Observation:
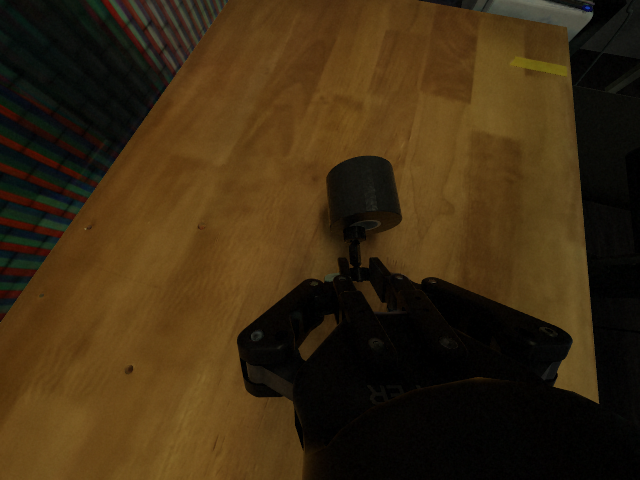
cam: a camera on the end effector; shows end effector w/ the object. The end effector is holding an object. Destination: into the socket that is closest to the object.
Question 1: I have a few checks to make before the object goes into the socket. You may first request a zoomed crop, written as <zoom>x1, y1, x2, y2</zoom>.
<zoom>300, 210, 400, 310</zoom>
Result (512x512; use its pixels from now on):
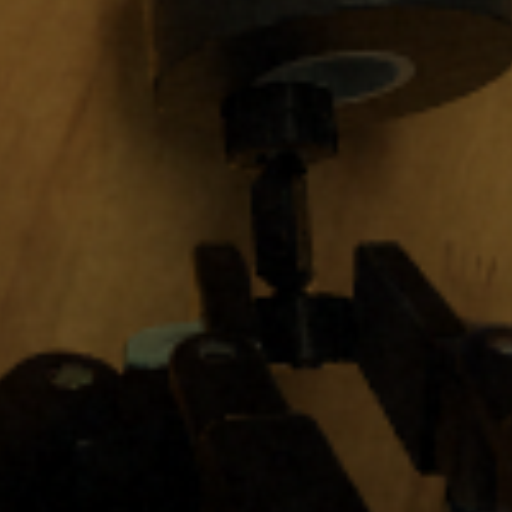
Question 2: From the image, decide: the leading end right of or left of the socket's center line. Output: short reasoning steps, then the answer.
Leading end at [275, 98], socket at [331, 81]
Gap along the axis ≈ 1.3 mm
Pushed straight in, it lands at [275, 91]
Its miss has a component of 57.2 px left
Scale that way ≈ 5.57 px/mm
Offset = 57.2 / 5.57 = 10.3 mm
Answer: left
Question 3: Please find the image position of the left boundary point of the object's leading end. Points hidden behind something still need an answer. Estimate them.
[219, 104]
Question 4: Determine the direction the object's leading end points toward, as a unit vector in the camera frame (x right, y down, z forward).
[-0.03, -0.96, 0.28]
